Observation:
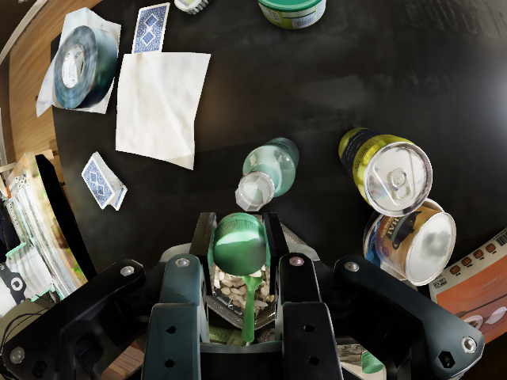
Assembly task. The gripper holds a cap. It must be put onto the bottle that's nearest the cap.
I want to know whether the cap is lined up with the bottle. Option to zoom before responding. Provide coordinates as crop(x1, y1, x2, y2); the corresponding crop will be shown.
crop(190, 170, 310, 290)
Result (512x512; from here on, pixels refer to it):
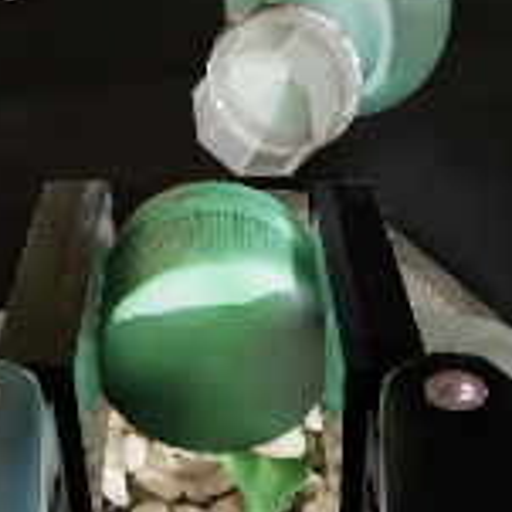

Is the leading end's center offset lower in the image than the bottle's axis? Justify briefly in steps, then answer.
Leading end at [213, 274], bottle at [257, 116]
Gap along the axis ≈ 35.9 mm
Pushed straight on, it lands at [281, 160]
Its miss has a component of 41.9 px toward the bottom of the picture
Scale that way ≈ 6.21 px/mm
Offset = 41.9 / 6.21 = 6.7 mm
Answer: Yes

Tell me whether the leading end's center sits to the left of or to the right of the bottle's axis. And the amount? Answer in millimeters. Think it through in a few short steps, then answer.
Leading end at [213, 274], bottle at [257, 116]
Gap along the axis ≈ 35.9 mm
Pushed straight on, it lands at [281, 160]
Its miss has a component of 24.8 px right
Scale that way ≈ 6.52 px/mm
Offset = 24.8 / 6.52 = 3.8 mm
Answer: Right, 3.8 mm

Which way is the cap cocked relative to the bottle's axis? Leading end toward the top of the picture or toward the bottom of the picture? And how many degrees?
Up, 2°
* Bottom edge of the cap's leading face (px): [216, 359]
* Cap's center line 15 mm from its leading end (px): [213, 347]
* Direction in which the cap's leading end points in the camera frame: [-0.05, -0.34, 0.94]
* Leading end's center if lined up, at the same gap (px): [180, 220]
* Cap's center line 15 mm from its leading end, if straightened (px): [173, 341]
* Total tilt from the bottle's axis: 16°
